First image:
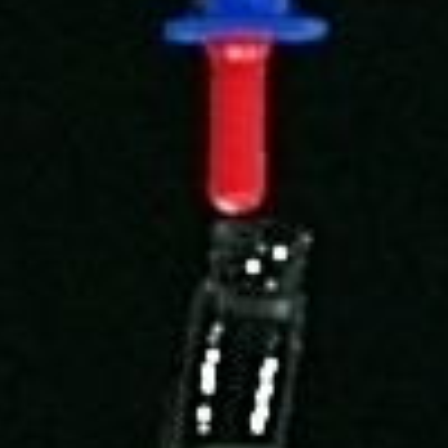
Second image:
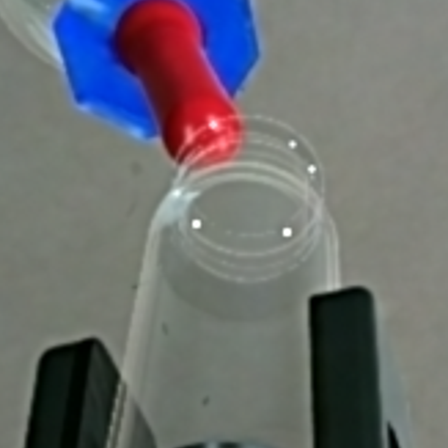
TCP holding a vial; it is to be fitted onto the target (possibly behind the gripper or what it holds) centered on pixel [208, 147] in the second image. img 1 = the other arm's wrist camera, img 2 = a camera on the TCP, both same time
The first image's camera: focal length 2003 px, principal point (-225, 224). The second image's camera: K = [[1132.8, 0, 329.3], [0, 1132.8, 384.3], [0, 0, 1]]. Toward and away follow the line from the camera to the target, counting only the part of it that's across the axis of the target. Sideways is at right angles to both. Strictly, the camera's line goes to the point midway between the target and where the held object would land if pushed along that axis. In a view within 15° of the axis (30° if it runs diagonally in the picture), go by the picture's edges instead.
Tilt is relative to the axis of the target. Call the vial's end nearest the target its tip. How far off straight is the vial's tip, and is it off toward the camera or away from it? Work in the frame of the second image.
6°, away from the camera

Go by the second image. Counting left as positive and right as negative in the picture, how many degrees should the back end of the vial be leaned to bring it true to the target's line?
-15°

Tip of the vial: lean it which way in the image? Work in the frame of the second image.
Left

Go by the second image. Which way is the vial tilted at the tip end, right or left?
Right

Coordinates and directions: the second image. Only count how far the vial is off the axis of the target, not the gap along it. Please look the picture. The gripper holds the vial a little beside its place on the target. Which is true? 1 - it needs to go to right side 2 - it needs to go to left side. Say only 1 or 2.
2

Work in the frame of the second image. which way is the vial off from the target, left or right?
right

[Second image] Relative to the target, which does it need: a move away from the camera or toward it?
toward

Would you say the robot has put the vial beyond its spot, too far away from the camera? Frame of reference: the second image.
Yes

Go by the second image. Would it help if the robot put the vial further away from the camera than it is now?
No
